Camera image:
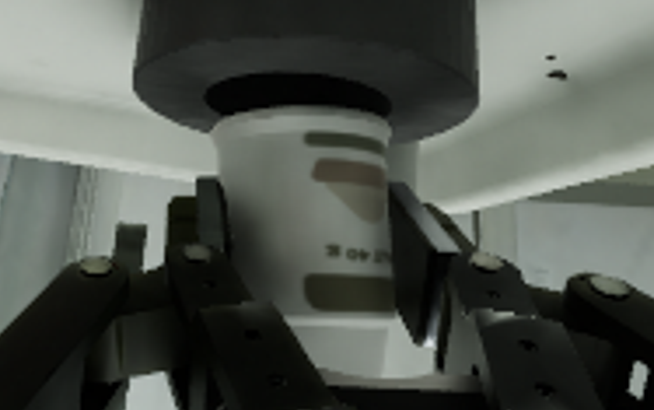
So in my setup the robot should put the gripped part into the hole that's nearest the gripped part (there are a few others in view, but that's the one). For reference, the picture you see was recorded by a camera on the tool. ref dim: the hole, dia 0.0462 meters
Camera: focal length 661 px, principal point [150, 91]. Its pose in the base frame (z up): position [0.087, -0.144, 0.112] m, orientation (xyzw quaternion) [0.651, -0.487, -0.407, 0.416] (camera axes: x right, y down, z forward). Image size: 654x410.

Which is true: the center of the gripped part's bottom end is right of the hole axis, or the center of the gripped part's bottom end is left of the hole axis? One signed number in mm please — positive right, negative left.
1.1

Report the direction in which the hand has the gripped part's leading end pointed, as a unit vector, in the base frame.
[0.00, 0.10, -0.99]

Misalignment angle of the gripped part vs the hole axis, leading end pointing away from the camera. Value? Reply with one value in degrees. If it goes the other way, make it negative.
-2

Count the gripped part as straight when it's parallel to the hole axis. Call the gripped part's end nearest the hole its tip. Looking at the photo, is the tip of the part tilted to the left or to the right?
To the left.

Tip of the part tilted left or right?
Left

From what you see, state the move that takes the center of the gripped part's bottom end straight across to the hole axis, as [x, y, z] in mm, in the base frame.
[-0.3, 1.0, 0.0]

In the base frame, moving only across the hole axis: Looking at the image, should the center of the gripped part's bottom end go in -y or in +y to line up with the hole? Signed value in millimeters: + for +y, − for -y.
1.0

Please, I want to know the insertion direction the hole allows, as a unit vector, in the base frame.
[0.00, 0.00, -1.00]

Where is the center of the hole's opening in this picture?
[295, 105]

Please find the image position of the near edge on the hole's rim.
[296, 71]

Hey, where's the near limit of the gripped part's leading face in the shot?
[300, 105]

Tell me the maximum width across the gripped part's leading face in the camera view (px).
178 px

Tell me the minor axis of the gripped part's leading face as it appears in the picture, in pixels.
44 px

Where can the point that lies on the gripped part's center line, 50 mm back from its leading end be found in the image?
[307, 344]

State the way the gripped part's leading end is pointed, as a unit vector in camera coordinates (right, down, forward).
[0.03, -0.95, 0.30]

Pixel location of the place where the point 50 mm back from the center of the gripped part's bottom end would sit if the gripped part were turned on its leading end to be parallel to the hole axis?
[286, 342]

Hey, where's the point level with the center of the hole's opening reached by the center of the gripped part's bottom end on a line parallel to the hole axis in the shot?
[299, 105]
